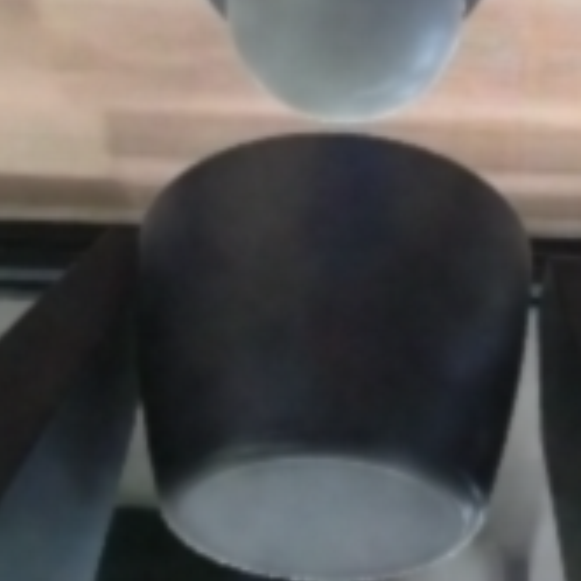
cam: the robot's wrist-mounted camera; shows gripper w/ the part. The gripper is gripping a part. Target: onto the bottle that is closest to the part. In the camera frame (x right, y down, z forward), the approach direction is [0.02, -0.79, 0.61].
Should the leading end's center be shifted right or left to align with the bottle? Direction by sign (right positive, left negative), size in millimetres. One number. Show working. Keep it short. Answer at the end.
Leading end at (335, 268), bottle at (342, 88)
Gap along the axis ≈ 29.1 mm
Pushed straight on, it lands at (343, 89)
Its miss has a component of 1.5 px right
Scale that way ≈ 7.56 px/mm
Offset = 1.5 / 7.56 = 0.2 mm
Final answer: -0.2

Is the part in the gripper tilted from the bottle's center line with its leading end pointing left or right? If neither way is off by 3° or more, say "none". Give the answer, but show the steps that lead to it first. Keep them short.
Leading end at (335, 268)
30 mm back along its center line: (320, 513)
If it were straight, that would be at (323, 518)
The difference has a component of 3.5 px left
At about 10.24 px/mm, that's 3.5 / 10.24 = 0.3 mm
Its back end leans asin(0.3 / 30) = 1° that way, so its leading end points right
Final answer: none

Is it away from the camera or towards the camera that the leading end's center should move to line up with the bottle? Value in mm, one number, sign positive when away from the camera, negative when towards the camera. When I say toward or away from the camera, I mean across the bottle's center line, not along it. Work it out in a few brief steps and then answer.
Leading end at (335, 268), bottle at (342, 88)
Gap along the axis ≈ 29.1 mm
Pushed straight on, it lands at (343, 89)
Its miss has a component of 1.0 px away from the camera
Scale that way ≈ 5.38 px/mm
Offset = 1.0 / 5.38 = 0.2 mm
Final answer: -0.2

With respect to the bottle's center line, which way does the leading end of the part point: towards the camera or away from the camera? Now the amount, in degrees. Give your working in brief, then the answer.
If it were straight, the part would be seen about 55° from end-on
It's seen about 52° from end-on
Its back end leans 55 - 52 = 3° towards the camera, so its leading end points away from the camera
Final answer: 3° away

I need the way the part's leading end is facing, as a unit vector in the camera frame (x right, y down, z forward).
[0.03, -0.76, 0.65]

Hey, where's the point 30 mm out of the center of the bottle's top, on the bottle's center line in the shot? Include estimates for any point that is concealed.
(333, 274)

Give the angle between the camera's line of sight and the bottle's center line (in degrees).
45

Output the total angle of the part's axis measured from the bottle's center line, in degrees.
3
